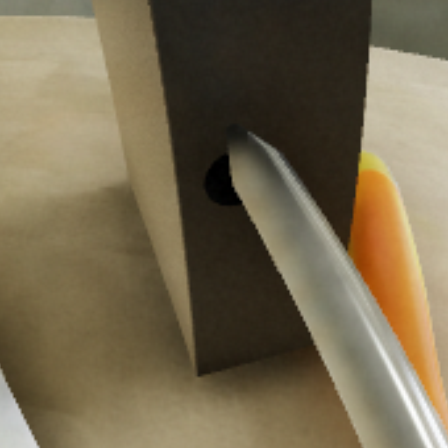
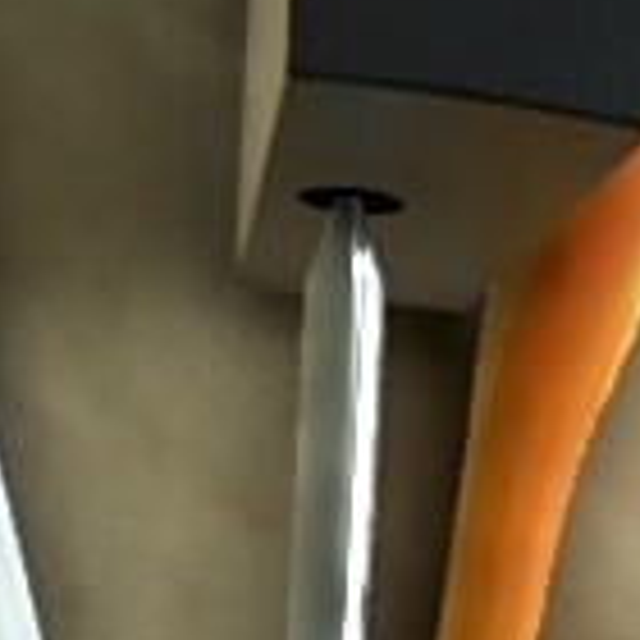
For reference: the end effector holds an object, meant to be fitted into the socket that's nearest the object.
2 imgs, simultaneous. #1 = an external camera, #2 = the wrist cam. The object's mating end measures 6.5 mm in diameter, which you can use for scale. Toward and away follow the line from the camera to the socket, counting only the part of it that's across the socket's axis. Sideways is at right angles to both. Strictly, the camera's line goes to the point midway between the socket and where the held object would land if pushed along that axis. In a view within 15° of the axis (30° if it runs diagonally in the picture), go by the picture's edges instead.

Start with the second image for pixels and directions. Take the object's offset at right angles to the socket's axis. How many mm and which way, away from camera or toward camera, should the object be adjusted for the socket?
9.5 mm away from the camera.
